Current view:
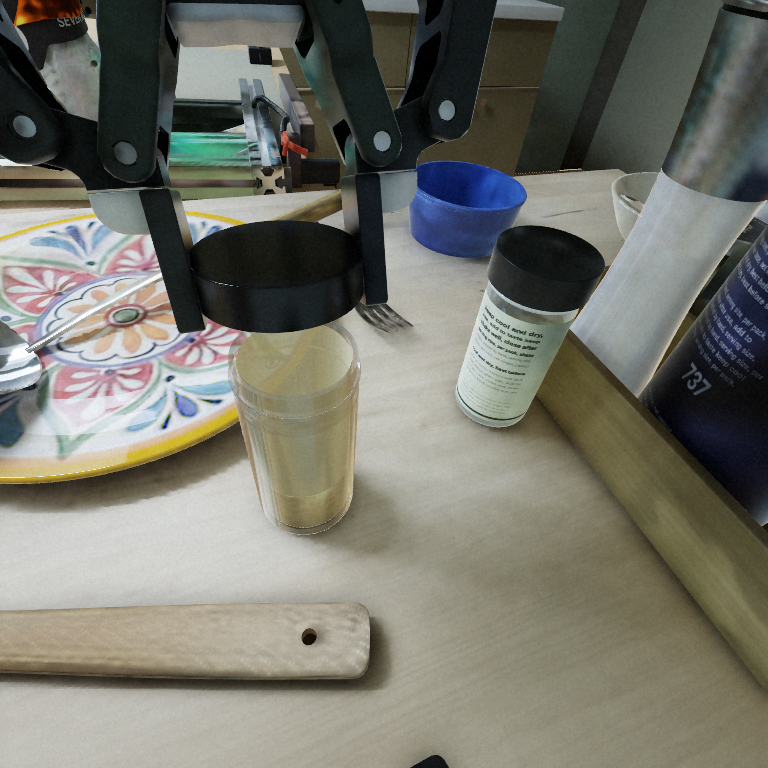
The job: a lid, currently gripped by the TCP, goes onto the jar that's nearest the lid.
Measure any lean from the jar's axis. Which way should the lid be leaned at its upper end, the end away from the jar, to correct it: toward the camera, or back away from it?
Toward the camera
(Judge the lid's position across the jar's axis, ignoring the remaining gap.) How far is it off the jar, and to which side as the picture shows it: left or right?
2.1 mm to the left
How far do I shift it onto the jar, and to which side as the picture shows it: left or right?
2.1 mm to the right
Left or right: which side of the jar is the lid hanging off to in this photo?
left
